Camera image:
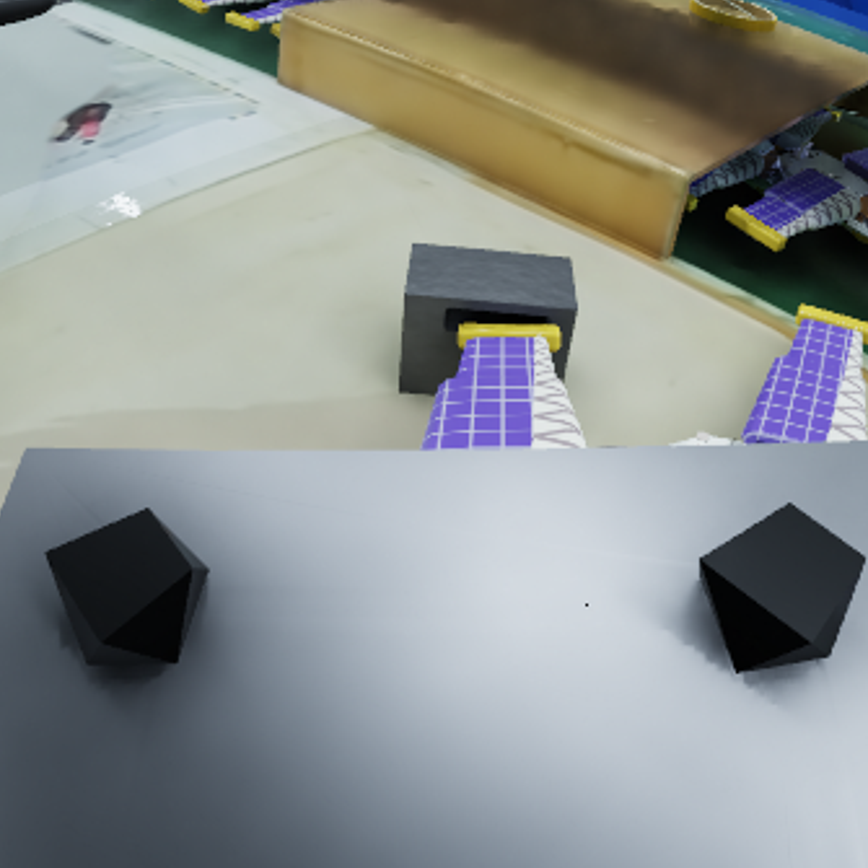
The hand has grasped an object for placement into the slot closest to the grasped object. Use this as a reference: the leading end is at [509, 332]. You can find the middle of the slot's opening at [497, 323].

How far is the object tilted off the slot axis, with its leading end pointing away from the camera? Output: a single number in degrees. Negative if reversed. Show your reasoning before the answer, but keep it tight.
If it were straight, the object would be seen about 35° from end-on
It's seen about 22° from end-on
Its rear end leans 35 - 22 = 13° toward the camera, so its leading end points away from the camera
Answer: 13
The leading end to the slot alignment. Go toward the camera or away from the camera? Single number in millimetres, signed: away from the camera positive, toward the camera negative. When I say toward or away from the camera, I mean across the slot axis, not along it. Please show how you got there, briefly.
Leading end at [509, 332], slot at [497, 323]
Gap along the axis ≈ 4.3 mm
Pushed straight in, it lands at [508, 326]
Its miss has a component of 2.8 px away from the camera
Scale that way ≈ 2.01 px/mm
Offset = 2.8 / 2.01 = 1.4 mm
Answer: -1.4
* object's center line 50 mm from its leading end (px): [510, 385]
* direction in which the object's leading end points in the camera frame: [0.00, -0.41, 0.91]
